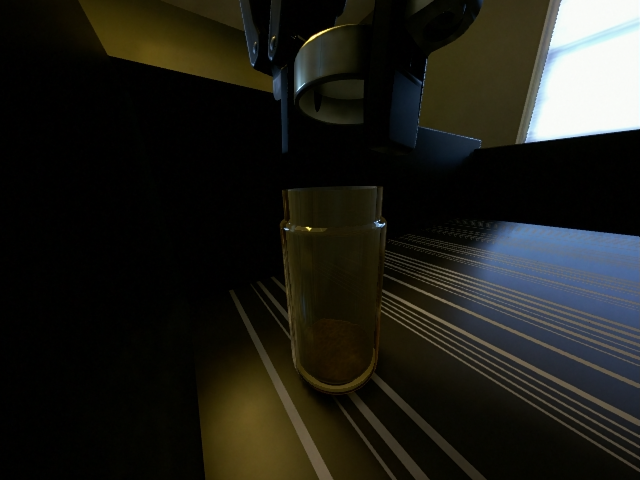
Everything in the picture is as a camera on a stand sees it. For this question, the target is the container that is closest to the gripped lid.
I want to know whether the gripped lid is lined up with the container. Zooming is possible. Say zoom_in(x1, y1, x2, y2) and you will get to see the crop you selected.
zoom_in(230, 50, 460, 280)
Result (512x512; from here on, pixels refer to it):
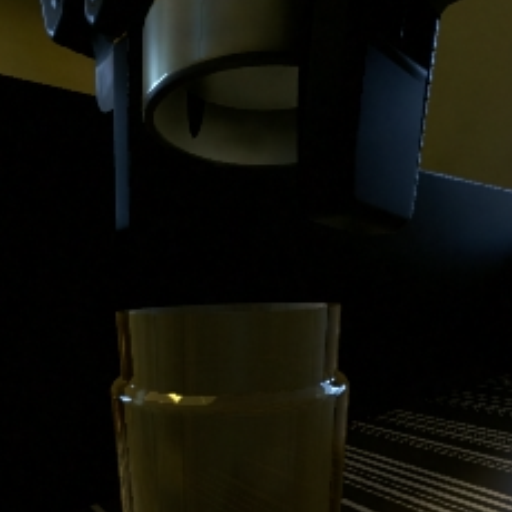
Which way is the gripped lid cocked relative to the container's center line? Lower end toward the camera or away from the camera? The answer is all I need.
toward
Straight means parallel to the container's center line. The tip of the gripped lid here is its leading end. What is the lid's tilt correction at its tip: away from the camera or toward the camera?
The tip needs 4.3° away from the camera.
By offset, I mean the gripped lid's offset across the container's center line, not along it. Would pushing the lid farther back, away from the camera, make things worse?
Yes
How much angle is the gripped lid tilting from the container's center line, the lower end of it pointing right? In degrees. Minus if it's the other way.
-3.7
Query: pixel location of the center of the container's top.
(227, 370)
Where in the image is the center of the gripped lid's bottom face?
(264, 129)
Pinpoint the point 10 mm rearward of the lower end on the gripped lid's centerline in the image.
(268, 65)
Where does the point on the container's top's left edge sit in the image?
(117, 372)
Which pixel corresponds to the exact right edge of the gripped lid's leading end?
(390, 129)
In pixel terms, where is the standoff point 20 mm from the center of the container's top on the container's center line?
(225, 255)
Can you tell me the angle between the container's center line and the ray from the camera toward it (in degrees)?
79.6
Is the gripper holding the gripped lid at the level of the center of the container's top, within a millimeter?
no
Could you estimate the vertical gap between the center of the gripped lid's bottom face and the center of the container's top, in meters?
0.0420
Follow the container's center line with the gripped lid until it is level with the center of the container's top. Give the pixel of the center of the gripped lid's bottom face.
(262, 359)
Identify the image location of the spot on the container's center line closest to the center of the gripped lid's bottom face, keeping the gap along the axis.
(223, 106)
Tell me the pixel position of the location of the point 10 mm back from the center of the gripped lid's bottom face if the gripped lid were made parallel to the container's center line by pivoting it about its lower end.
(265, 63)
